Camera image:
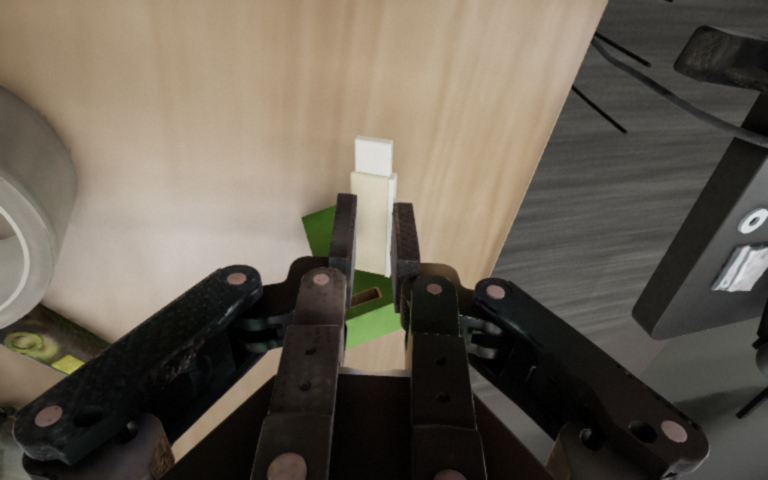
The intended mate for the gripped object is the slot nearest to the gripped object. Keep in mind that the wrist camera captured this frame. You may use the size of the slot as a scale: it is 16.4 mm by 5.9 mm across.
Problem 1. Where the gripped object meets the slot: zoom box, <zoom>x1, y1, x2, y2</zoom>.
<zoom>230, 150, 470, 390</zoom>
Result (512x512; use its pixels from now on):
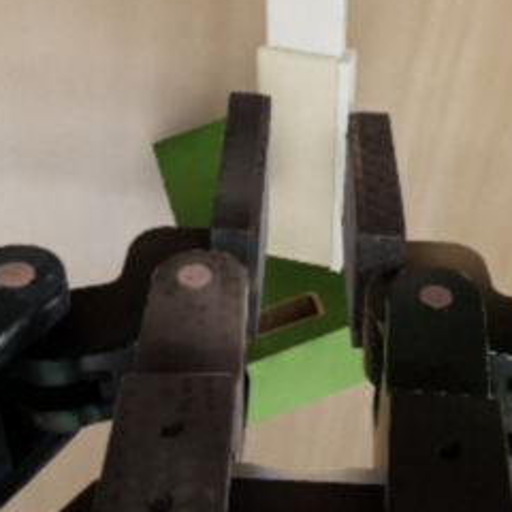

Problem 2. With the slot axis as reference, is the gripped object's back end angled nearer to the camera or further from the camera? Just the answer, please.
further

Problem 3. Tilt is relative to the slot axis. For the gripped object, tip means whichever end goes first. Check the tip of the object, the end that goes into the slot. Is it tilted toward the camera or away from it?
Toward the camera

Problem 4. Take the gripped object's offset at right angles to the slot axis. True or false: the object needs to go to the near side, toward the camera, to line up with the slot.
False

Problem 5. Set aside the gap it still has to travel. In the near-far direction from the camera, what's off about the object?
It's too near the camera.

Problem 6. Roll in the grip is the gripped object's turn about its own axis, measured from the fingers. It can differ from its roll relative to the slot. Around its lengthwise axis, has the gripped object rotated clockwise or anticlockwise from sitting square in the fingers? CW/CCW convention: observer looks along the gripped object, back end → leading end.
clockwise

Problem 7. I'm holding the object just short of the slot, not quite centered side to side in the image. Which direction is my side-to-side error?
Rightward.

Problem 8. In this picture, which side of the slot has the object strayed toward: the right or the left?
It has strayed toward the right.

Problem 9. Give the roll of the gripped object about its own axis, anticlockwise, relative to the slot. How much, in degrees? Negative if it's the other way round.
-32

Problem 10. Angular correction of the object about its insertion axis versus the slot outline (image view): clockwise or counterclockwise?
counterclockwise

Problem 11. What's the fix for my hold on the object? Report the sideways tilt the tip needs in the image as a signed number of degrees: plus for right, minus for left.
13°

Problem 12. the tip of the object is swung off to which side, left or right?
left

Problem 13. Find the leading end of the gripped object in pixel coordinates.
(302, 255)

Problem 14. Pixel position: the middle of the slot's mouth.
(276, 317)

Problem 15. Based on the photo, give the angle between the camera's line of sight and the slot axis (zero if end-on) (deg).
41°

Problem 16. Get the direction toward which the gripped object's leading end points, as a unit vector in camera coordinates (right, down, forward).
[-0.02, 0.78, 0.62]

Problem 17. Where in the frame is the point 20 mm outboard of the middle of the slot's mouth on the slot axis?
(252, 250)

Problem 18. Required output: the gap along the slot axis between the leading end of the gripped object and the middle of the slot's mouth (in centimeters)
1.8 cm

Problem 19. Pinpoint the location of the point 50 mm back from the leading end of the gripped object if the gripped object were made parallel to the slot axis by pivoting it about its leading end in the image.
(233, 33)

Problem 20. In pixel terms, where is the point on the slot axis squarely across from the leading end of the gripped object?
(254, 256)

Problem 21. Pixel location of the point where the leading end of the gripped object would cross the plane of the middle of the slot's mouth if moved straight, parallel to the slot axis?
(322, 318)

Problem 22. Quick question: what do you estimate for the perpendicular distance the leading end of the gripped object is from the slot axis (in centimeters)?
0.9 cm
